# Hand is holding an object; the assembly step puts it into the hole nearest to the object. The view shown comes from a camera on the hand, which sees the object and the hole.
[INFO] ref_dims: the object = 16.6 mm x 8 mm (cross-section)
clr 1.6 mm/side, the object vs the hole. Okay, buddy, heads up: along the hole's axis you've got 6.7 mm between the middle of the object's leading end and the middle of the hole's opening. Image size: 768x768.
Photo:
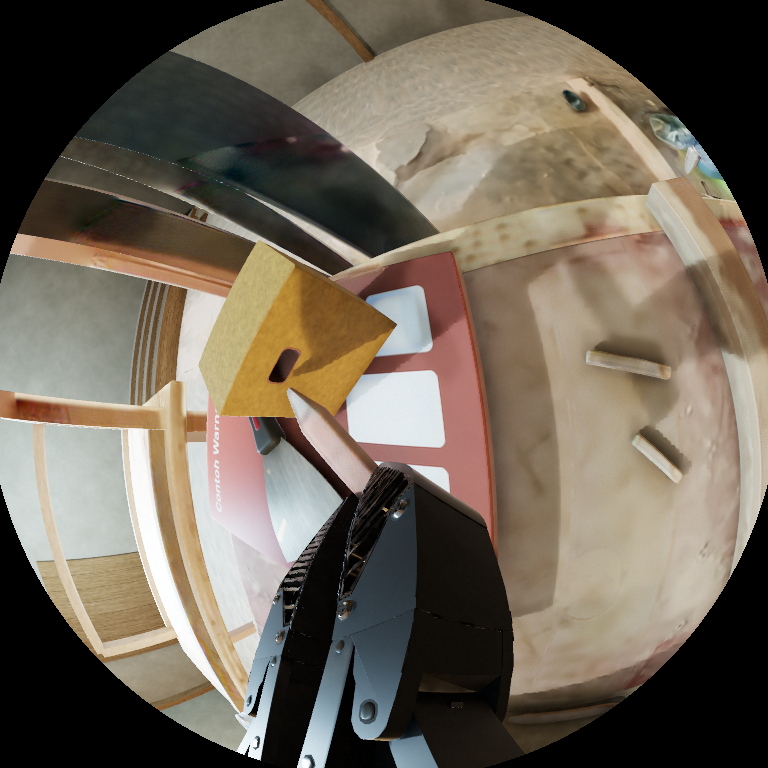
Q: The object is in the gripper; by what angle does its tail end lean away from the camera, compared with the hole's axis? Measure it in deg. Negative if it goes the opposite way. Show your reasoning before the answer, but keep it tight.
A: Leading end at (288, 389)
50 mm back along its center line: (353, 466)
If it were straight, that would be at (348, 464)
The difference has a component of 6.1 px away from the camera
At about 0.74 px/mm, that's 6.1 / 0.74 = 8.2 mm
Its tail end leans asin(8.2 / 50) = 9° that way, so its leading end points towards the camera
=> 9
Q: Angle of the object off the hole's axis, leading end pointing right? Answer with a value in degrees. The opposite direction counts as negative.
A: -1
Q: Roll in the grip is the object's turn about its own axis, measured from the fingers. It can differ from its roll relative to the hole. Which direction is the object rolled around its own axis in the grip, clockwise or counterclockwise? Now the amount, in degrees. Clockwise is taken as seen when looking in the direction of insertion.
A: Counterclockwise, 4°
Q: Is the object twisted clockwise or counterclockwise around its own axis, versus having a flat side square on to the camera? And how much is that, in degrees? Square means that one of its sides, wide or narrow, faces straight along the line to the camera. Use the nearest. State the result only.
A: Counterclockwise, 35°
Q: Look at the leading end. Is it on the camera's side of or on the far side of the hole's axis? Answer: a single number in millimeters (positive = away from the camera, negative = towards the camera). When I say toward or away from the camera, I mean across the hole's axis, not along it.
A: 8.1
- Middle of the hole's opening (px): (284, 366)
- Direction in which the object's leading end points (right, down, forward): [-0.68, -0.67, 0.29]
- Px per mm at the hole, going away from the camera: 1.4
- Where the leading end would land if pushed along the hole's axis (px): (282, 381)
